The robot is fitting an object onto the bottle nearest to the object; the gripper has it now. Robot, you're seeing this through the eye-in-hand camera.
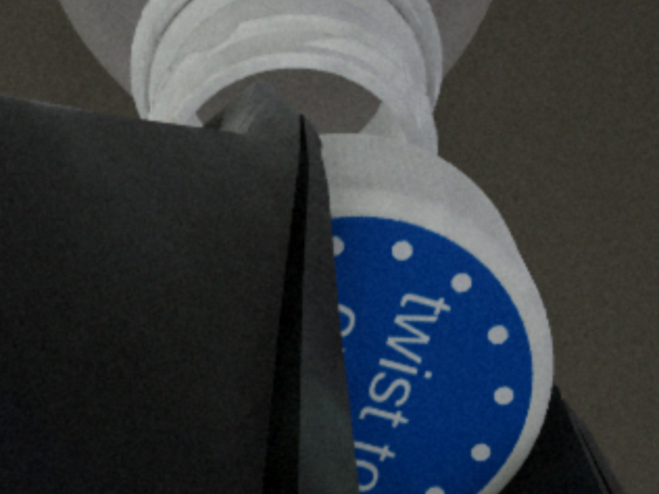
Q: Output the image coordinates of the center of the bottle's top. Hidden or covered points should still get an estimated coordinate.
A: [292, 177]
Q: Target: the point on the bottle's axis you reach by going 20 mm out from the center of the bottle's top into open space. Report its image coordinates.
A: [302, 309]
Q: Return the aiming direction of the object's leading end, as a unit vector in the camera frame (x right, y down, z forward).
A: [0.00, -0.35, 0.94]
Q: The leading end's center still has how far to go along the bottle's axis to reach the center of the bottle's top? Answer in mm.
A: 15.1 mm
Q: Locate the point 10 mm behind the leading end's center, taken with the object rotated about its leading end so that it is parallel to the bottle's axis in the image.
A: [352, 386]
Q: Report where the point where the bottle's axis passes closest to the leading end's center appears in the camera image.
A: [299, 272]
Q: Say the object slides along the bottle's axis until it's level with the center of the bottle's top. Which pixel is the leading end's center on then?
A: [330, 210]
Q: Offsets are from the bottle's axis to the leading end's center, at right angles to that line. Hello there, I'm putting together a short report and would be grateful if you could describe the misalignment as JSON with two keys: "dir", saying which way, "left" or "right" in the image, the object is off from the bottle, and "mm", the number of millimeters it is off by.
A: {"dir": "right", "mm": 3.3}
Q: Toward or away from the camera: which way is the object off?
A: Away from the camera
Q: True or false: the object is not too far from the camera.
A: False
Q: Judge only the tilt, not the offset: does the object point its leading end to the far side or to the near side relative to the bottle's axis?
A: Far side
